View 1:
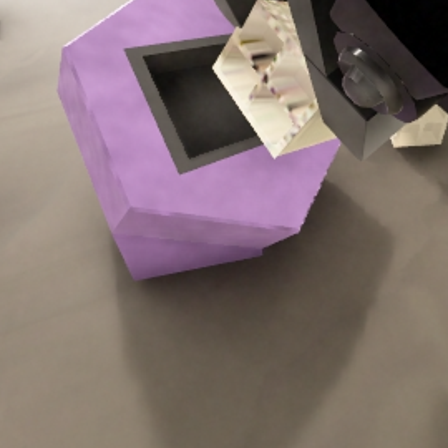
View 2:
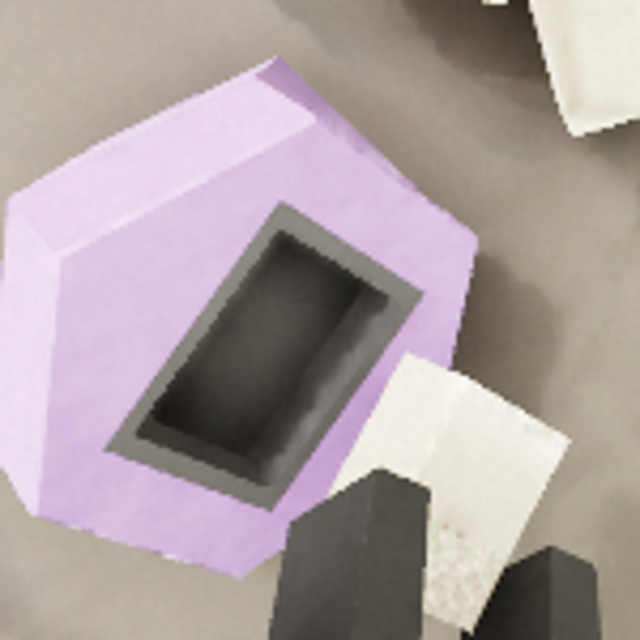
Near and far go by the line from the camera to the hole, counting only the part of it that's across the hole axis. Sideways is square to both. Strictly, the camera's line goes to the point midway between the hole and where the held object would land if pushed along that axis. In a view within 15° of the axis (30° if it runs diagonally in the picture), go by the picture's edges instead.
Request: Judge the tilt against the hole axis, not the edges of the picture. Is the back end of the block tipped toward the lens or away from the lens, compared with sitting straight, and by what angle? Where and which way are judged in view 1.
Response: Away from the lens, 14.6°
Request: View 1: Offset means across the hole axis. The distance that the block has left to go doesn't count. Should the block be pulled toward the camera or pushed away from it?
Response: pushed
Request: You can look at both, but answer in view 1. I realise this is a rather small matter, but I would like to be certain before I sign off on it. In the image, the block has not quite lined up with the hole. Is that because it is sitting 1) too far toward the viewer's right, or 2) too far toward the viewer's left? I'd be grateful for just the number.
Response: 1
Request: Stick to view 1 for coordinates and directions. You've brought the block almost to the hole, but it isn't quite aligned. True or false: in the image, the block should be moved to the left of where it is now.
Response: True
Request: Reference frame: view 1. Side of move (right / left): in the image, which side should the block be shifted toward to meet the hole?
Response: Left
